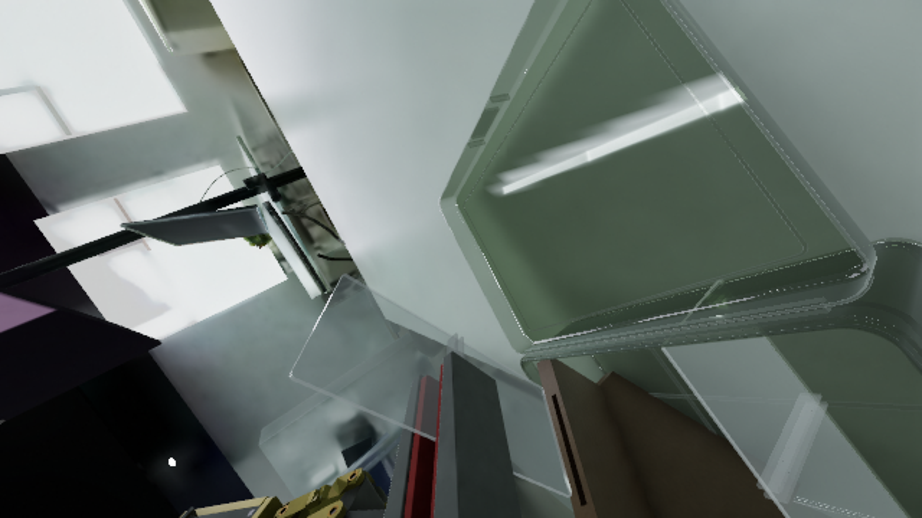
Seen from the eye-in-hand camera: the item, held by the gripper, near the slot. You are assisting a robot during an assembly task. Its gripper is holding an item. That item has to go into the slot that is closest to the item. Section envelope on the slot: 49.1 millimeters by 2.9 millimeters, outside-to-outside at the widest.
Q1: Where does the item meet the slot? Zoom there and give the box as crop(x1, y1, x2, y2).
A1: crop(190, 108, 600, 518)
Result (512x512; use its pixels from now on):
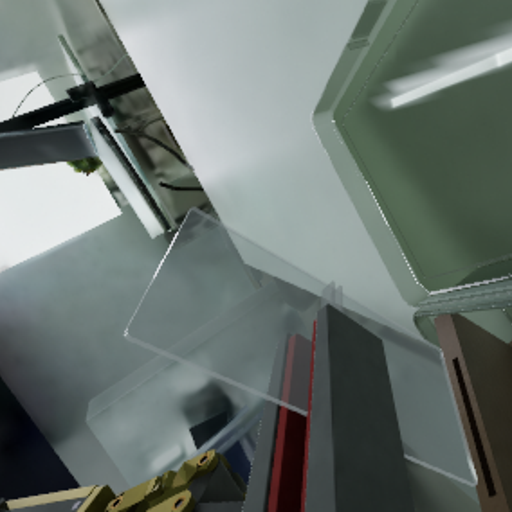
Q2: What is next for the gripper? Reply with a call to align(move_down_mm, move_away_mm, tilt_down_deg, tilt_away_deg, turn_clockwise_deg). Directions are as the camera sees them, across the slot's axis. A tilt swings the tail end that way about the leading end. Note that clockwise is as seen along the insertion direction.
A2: align(0.4, 3.3, 0, 0, 1)
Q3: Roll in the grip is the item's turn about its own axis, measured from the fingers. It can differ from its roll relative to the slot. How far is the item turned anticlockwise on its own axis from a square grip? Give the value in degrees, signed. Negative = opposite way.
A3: +0.6
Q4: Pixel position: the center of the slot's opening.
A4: [471, 417]
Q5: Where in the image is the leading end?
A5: [456, 408]
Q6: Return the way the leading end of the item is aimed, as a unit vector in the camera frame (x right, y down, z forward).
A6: [0.77, 0.53, 0.34]
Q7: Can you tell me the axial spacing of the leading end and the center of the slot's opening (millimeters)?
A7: 11.9 mm
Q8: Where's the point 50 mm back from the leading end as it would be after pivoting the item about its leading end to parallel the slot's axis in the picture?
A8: [345, 352]
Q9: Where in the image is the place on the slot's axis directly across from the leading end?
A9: [448, 406]
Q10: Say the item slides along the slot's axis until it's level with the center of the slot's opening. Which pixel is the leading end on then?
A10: [478, 419]
